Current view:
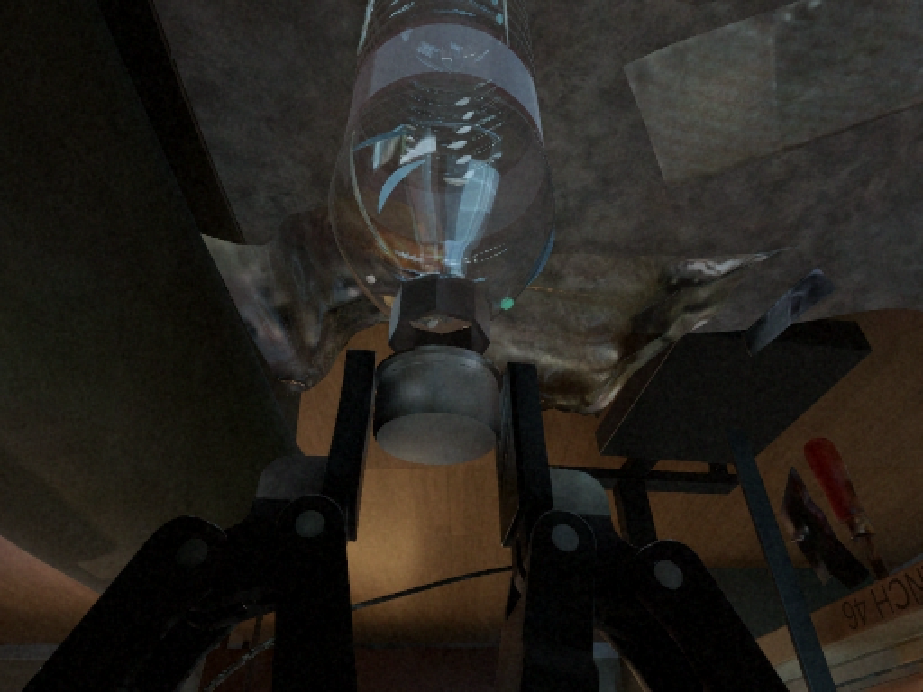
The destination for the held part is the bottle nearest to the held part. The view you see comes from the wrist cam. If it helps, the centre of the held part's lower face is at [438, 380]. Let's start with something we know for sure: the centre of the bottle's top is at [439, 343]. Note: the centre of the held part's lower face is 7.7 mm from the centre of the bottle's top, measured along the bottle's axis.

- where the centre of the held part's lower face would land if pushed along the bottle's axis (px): [439, 354]
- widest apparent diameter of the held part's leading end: 130 px
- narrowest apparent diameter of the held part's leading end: 67 px
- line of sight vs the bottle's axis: 52 degrees
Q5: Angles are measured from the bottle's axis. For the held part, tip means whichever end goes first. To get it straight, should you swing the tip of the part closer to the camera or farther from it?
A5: farther
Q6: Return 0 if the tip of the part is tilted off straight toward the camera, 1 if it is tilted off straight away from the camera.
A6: 0
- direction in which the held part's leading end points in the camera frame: [0.01, -0.83, 0.56]
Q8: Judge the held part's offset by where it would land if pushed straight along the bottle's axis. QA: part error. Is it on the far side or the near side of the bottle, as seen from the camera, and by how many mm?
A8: Far side, 4.3 mm
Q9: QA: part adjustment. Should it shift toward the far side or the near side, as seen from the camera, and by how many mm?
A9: Near side, 4.3 mm
